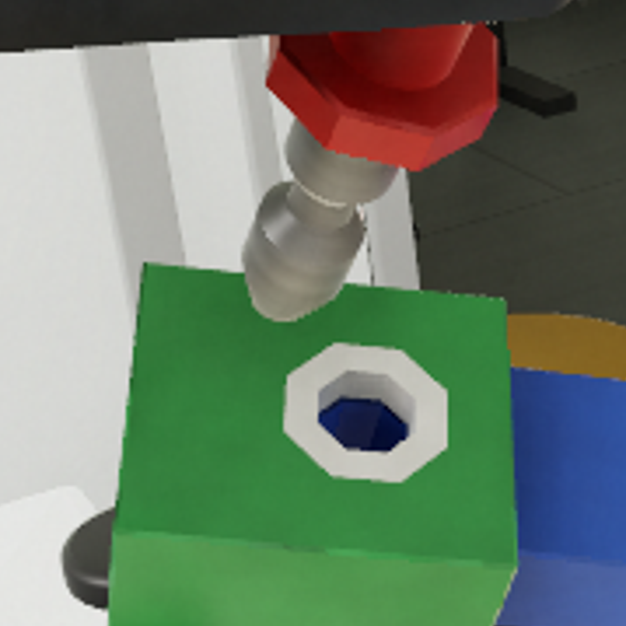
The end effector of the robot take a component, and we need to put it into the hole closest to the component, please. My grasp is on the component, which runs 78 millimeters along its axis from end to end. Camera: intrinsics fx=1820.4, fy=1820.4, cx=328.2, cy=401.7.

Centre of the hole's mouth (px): [366, 412]
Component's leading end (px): [276, 301]
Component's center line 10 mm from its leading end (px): [325, 191]
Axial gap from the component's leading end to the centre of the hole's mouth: 17.2 mm
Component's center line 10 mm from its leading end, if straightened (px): [296, 184]
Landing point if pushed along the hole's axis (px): [249, 467]

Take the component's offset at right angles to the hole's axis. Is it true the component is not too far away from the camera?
Yes

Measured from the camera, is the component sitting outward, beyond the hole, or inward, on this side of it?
Inward
